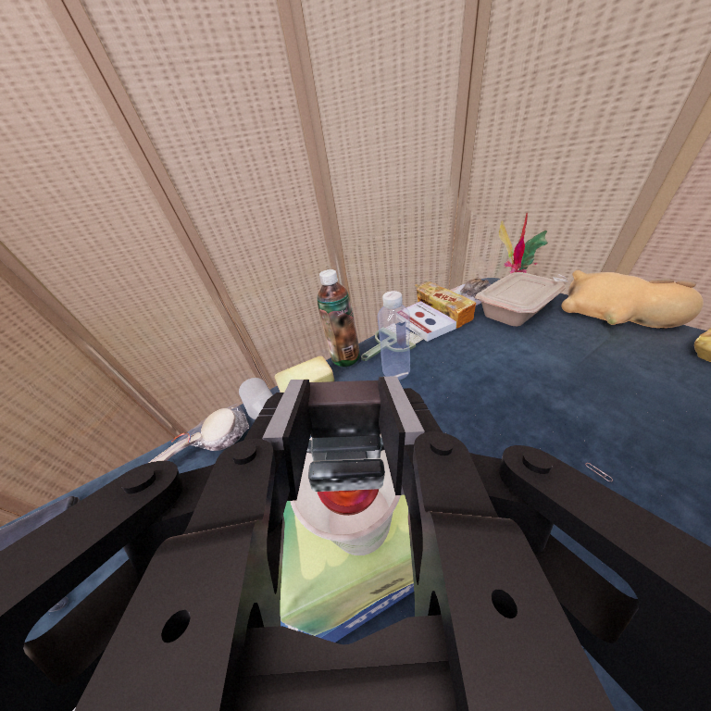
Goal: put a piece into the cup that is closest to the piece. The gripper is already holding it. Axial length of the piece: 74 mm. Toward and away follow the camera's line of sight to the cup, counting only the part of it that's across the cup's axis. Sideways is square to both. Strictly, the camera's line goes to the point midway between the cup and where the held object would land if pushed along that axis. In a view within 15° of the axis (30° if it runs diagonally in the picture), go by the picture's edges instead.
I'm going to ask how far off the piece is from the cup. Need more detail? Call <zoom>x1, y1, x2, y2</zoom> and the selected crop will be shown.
<zoom>210, 370, 490, 650</zoom>
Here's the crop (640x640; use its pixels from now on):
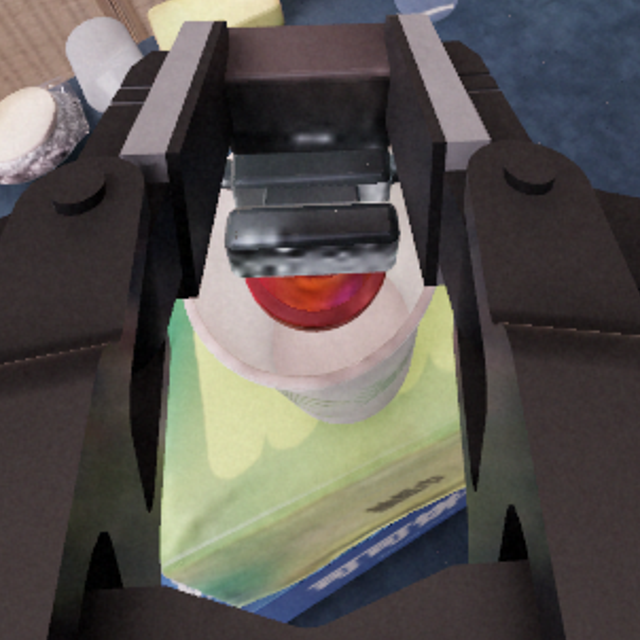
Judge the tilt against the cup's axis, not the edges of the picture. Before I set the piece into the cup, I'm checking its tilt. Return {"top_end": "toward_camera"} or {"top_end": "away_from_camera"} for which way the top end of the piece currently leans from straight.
{"top_end": "toward_camera"}
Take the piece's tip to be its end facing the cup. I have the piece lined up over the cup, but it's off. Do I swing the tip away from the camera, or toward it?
Toward the camera.
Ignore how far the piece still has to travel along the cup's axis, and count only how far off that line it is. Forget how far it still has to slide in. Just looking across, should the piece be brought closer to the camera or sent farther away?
farther away
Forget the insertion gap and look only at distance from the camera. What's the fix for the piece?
Move it away from the camera.
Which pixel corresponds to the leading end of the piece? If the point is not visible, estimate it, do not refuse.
[315, 252]
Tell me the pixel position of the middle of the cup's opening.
[309, 230]
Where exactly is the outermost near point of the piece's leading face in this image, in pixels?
[342, 328]
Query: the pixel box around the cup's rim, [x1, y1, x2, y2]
[189, 125, 432, 374]
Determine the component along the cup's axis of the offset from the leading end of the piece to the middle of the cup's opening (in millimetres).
9.4 mm
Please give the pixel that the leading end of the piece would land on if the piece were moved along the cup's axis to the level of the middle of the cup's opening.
[321, 268]
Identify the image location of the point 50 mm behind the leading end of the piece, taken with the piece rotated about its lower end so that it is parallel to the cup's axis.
[275, 141]
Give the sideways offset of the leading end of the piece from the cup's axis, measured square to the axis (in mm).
11.0 mm
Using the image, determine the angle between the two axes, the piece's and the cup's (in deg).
8.3 degrees
